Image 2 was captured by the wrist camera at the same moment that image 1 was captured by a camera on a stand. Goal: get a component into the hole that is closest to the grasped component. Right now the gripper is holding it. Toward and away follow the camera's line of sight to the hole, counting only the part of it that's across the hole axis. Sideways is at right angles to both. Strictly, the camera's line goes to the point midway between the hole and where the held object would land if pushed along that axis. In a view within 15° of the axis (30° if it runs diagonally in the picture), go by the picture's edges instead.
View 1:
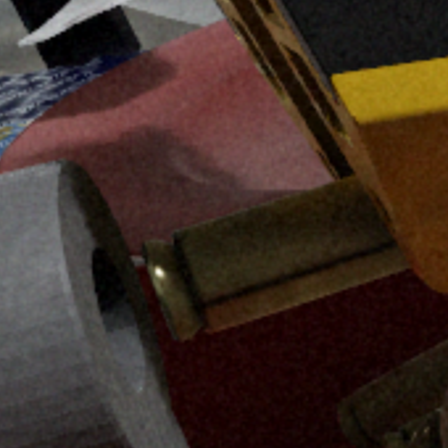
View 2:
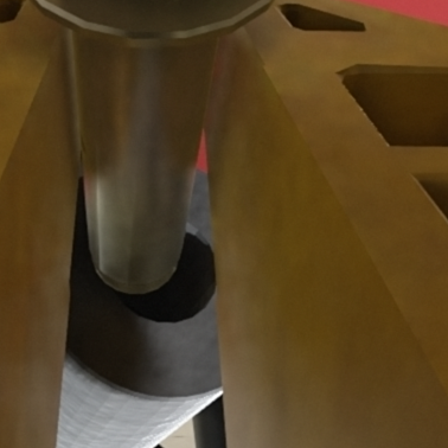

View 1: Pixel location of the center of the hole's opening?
(119, 318)
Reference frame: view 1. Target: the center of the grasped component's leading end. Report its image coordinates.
(156, 294)
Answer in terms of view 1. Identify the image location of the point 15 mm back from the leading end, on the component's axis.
(298, 248)
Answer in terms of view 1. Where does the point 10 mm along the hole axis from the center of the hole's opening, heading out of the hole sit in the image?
(218, 292)
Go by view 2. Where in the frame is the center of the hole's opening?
(162, 265)
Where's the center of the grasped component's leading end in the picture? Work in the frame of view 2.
(135, 253)
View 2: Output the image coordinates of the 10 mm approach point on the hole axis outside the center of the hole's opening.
(183, 232)
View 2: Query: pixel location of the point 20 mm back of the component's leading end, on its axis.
(138, 173)
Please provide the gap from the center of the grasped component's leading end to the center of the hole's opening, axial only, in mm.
3
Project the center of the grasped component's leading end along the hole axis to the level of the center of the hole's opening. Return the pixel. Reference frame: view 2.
(129, 264)
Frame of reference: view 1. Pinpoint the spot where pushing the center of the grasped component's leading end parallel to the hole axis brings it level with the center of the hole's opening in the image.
(123, 302)
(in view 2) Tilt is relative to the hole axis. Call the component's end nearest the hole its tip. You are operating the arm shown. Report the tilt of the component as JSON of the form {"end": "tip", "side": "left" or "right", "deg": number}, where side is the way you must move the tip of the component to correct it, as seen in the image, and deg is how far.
{"end": "tip", "side": "left", "deg": 10}
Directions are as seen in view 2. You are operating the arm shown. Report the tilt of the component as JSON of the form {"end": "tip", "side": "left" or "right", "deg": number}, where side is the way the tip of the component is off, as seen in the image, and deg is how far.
{"end": "tip", "side": "right", "deg": 10}
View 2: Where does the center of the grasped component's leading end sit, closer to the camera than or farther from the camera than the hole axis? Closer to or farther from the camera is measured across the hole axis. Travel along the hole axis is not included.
closer
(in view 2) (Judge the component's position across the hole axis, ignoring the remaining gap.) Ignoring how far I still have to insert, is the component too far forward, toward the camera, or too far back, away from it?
It's too far forward.
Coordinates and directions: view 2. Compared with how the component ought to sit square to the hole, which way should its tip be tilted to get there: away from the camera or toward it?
Toward it
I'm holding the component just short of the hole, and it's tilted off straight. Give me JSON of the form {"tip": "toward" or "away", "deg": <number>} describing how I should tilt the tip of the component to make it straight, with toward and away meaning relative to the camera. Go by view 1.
{"tip": "away", "deg": 11}
